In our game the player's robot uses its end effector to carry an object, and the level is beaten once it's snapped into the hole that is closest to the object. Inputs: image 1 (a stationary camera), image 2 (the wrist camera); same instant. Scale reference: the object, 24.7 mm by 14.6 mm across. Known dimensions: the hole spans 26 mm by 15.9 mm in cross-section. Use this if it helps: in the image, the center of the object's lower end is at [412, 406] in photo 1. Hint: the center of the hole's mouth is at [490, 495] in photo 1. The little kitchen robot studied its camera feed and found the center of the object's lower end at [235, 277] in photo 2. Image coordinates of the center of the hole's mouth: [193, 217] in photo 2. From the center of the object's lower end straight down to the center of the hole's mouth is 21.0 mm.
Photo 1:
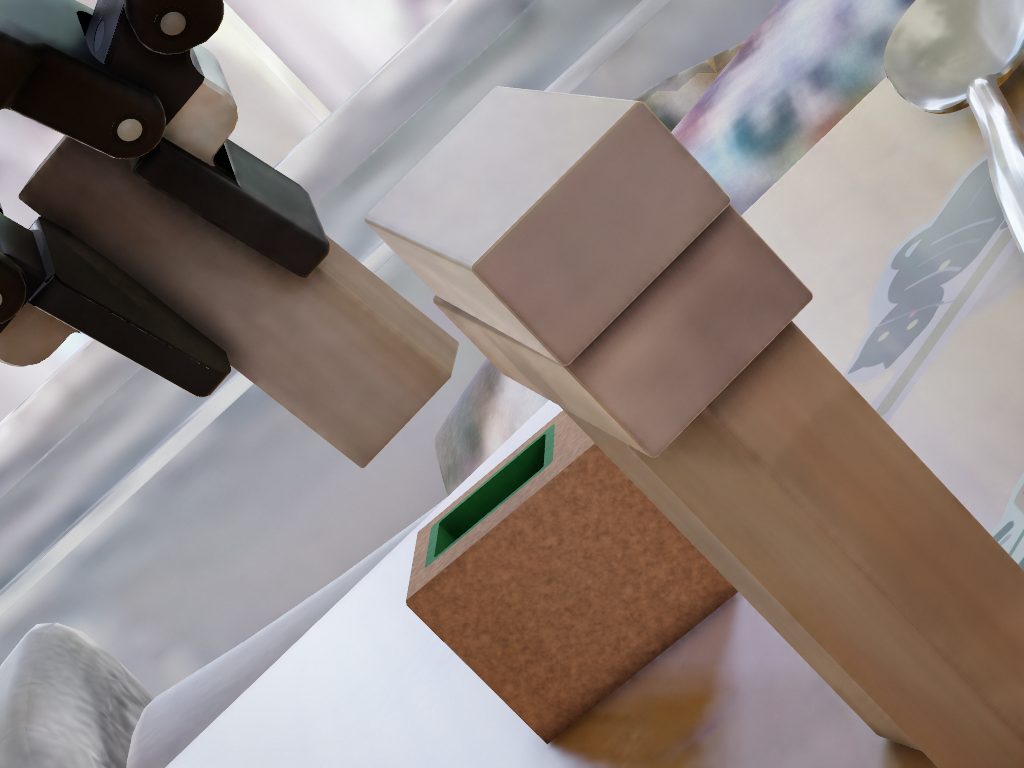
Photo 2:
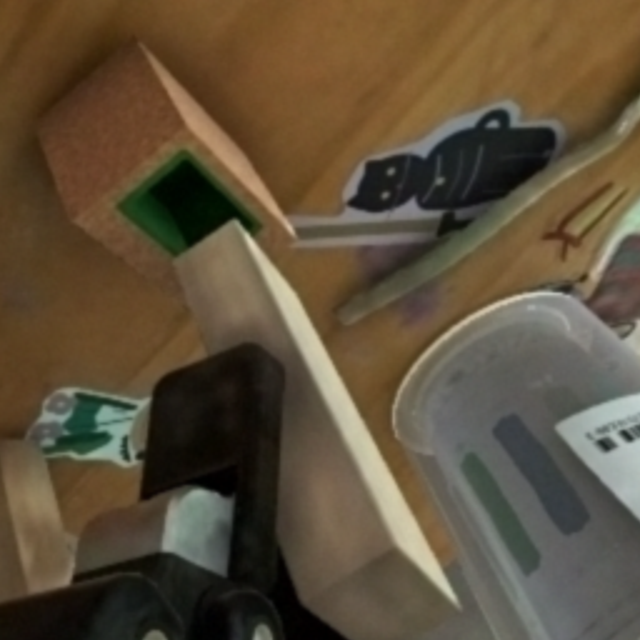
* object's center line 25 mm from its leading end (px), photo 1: [301, 317]
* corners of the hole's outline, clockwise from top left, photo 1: [439, 522], [545, 432], [543, 466], [433, 558]
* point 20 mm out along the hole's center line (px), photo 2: [225, 278]
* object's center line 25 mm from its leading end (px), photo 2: [274, 361]
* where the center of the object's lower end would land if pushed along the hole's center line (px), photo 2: [201, 213]
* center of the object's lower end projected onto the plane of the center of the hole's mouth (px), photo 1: [493, 489]
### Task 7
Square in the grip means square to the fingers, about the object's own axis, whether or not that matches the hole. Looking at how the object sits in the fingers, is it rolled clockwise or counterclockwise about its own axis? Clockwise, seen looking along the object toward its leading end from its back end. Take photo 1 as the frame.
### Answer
clockwise
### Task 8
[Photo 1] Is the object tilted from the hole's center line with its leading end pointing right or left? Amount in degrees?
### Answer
7° right
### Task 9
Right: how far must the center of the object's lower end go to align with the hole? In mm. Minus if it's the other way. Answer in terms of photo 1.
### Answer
-1.2
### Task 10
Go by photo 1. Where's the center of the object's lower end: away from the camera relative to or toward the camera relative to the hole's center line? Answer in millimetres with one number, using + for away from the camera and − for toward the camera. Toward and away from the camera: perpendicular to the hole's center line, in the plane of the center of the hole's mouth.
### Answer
+1.5
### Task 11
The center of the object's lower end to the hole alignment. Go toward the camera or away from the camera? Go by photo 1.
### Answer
toward
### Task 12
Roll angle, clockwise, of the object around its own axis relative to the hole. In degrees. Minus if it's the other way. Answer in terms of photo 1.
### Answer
+5
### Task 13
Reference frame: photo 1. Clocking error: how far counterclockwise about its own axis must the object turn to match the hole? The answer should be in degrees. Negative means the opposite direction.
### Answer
+5
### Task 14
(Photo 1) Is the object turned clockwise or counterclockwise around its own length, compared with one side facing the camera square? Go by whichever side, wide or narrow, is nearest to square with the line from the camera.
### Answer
clockwise
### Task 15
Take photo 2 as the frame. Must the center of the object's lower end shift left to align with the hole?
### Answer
yes
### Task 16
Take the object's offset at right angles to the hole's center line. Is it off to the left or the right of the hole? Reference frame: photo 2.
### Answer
right
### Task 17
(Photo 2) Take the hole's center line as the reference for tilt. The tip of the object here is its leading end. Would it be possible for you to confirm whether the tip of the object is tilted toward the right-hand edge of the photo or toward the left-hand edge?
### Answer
It is tilted toward the right-hand edge.
